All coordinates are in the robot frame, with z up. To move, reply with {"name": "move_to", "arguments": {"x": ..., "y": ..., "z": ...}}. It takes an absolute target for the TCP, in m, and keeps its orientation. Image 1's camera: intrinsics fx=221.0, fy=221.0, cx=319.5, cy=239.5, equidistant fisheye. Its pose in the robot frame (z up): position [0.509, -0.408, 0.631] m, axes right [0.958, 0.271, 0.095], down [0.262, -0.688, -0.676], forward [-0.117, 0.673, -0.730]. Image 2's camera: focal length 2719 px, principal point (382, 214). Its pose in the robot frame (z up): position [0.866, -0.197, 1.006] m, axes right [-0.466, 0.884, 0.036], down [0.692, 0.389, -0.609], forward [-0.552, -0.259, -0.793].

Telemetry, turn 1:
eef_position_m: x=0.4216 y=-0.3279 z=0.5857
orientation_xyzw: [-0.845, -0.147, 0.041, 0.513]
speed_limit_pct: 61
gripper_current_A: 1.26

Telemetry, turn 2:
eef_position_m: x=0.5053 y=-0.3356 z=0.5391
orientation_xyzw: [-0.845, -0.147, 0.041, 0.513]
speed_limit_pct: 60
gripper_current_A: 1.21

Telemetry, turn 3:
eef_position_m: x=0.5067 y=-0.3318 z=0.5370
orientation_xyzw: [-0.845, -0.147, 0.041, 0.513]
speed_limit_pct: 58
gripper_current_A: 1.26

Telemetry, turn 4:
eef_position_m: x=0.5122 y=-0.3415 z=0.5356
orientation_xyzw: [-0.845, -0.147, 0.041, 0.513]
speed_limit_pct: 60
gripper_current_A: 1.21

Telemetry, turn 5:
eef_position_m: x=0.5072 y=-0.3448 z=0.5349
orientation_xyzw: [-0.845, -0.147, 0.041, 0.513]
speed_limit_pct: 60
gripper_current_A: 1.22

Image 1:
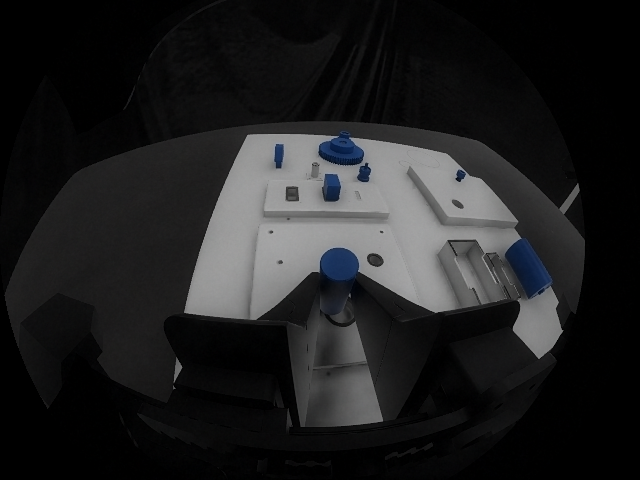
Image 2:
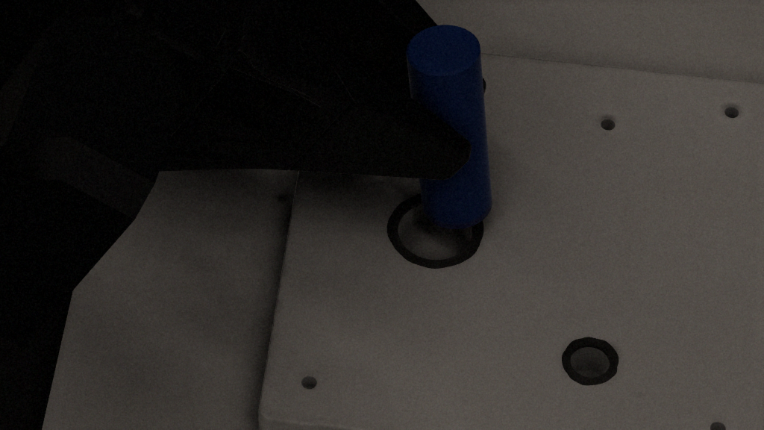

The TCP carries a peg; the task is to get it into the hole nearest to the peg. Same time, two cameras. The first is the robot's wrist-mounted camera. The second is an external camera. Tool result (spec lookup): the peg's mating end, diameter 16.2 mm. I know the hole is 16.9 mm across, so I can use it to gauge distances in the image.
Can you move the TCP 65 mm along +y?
{"name": "move_to", "arguments": {"x": 0.5072, "y": -0.2798, "z": 0.5349}}
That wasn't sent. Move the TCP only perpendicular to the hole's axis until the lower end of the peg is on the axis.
{"name": "move_to", "arguments": {"x": 0.5144, "y": -0.3467, "z": 0.5349}}
